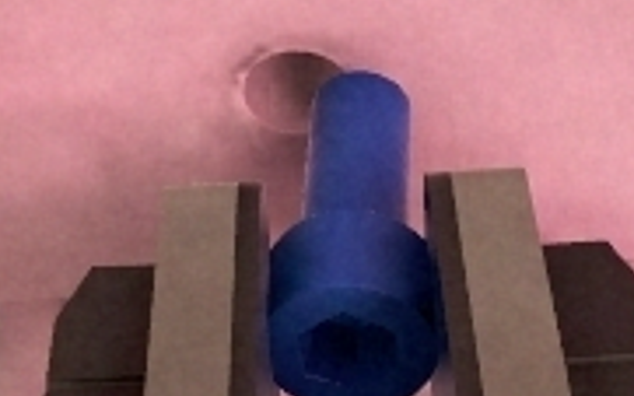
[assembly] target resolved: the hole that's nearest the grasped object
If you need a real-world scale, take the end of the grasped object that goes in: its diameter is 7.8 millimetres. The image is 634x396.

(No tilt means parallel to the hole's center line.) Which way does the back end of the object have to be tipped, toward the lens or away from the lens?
Away from the lens

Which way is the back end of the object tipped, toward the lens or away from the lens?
Toward the lens

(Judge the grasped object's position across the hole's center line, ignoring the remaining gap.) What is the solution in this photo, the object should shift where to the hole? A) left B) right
A

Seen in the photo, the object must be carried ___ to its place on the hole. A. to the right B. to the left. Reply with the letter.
B
